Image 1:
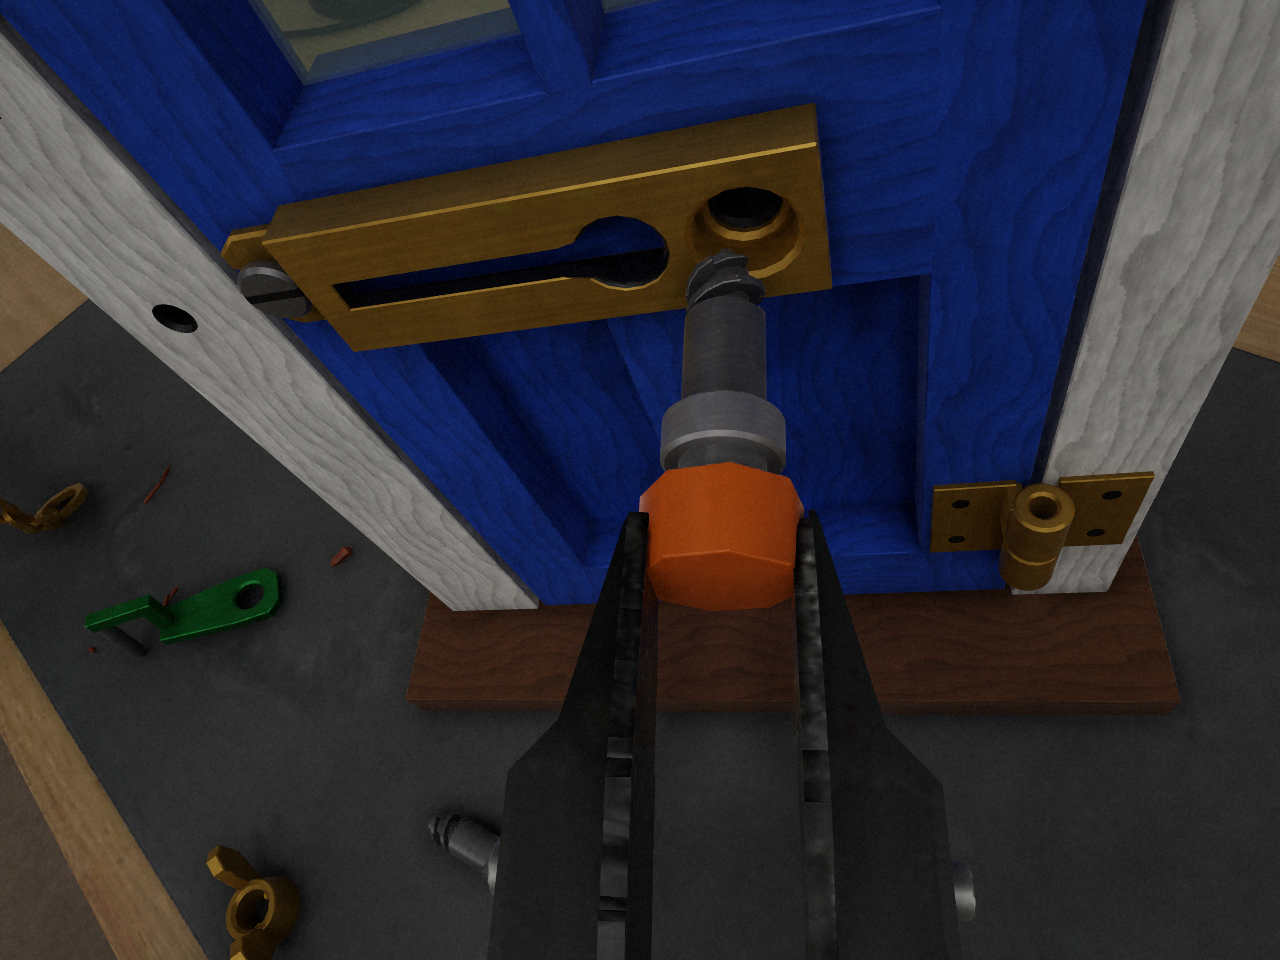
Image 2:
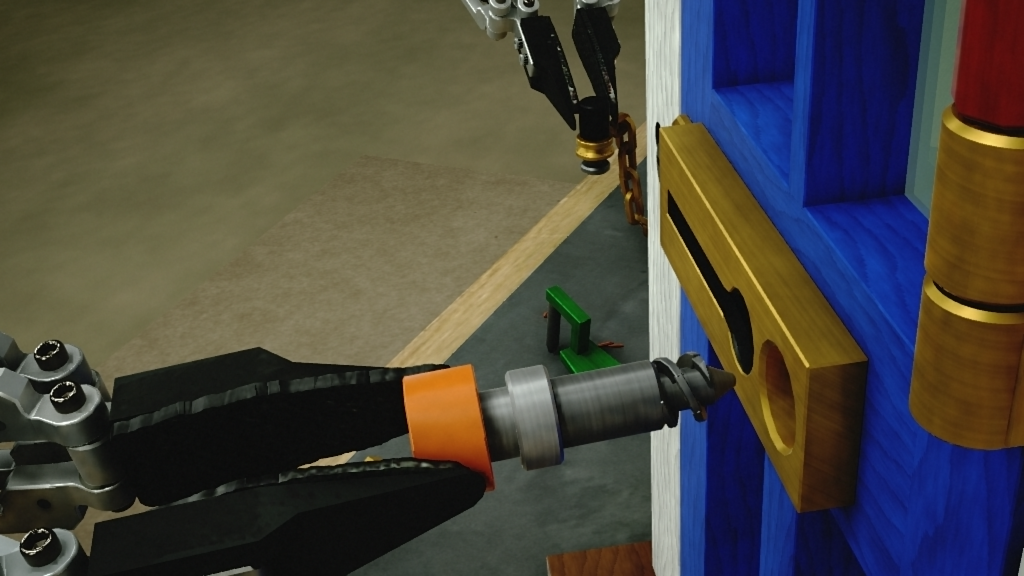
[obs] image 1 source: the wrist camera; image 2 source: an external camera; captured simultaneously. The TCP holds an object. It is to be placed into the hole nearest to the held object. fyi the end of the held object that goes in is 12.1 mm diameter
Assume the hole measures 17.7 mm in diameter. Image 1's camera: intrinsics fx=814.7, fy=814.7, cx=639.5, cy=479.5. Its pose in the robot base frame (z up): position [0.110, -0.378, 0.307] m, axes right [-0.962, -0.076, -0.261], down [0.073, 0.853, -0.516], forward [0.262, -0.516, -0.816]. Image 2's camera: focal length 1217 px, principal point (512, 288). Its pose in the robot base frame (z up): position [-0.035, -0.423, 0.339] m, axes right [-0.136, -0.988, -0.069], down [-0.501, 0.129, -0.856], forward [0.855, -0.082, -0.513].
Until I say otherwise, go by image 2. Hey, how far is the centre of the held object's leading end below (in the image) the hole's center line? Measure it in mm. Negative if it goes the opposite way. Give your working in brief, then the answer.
Leading end at (735, 379), hole at (778, 396)
Gap along the axis ≈ 6.9 mm
Pushed straight in, it lands at (774, 373)
Its miss has a component of 23.4 px toward the top of the picture
Scale that way ≈ 5.93 px/mm
Offset = 23.4 / 5.93 = 3.9 mm
Answer: -3.9

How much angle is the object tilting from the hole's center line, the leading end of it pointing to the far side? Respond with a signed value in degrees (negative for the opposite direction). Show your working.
If it were straight, the object would be seen about 76° from end-on
It's seen about 78° from end-on
Its tail end leans 78 - 76 = 2° to the far side, so its leading end points to the near side
Answer: -2

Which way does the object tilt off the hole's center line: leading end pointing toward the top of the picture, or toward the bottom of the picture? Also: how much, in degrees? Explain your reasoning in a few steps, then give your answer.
Leading end at (735, 379)
50 mm back along its center line: (444, 434)
If it were straight, that would be at (442, 419)
The difference has a component of 15.0 px toward the bottom of the picture
At about 6.03 px/mm, that's 15.0 / 6.03 = 2.5 mm
Its tail end leans asin(2.5 / 50) = 3° that way, so its leading end points toward the top of the picture
Answer: 3° up
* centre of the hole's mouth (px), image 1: (744, 234)
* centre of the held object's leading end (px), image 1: (726, 252)
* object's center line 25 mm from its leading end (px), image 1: (723, 384)
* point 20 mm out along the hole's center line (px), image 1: (743, 327)
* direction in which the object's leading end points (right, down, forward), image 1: [0.06, -0.89, 0.46]
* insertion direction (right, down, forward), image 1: [0.08, -0.85, 0.52]
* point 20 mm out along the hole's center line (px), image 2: (663, 413)
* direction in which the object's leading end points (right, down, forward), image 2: [0.98, -0.18, 0.05]
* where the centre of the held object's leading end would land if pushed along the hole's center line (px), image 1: (727, 221)
